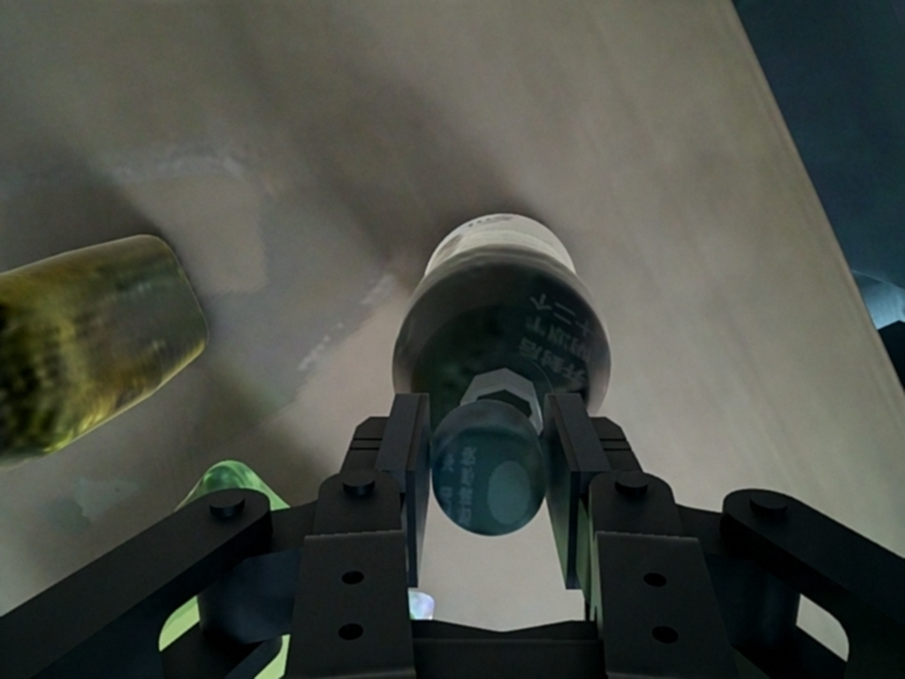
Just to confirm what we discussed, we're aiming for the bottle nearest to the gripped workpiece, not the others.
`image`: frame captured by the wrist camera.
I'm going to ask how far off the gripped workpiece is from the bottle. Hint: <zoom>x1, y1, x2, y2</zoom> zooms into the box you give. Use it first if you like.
<zoom>400, 360, 580, 540</zoom>
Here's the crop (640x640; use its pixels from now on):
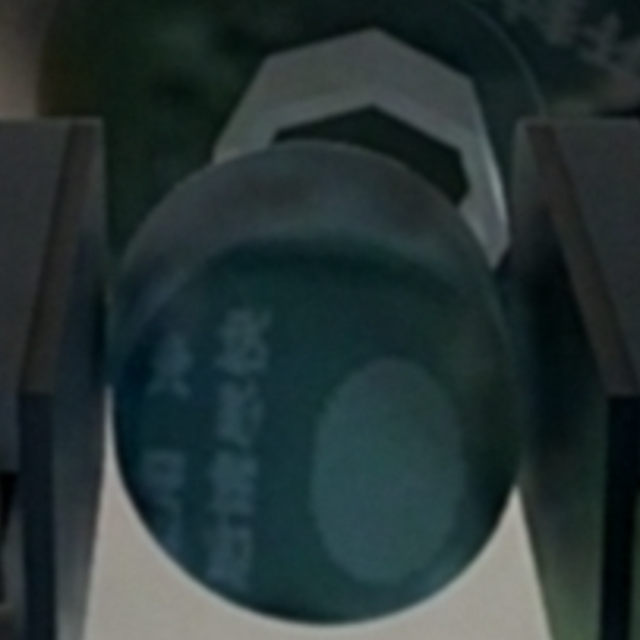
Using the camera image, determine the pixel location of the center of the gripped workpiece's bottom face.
[306, 330]
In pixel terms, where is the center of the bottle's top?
[357, 224]
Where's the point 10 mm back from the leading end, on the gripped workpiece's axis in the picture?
[314, 403]
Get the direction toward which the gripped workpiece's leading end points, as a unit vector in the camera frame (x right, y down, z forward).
[0.00, -0.26, 0.97]
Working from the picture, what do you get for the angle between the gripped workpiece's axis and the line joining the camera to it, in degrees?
24
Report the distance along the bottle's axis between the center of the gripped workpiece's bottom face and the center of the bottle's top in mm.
17.7 mm
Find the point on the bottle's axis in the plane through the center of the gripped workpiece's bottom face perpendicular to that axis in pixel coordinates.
[358, 331]
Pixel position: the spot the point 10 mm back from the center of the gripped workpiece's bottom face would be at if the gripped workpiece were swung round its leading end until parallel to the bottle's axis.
[304, 402]
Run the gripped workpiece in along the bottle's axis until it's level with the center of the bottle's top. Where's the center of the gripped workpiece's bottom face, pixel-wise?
[310, 223]
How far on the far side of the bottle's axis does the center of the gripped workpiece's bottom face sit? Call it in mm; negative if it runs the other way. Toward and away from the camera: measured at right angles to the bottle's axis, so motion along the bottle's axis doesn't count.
0.0
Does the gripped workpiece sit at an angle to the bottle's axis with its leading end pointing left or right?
Left
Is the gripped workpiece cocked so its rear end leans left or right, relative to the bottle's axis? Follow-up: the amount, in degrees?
3° right
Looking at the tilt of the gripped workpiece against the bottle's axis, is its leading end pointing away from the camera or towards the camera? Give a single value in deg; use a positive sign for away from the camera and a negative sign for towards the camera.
0
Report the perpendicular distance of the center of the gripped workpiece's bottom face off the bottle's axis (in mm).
3.1
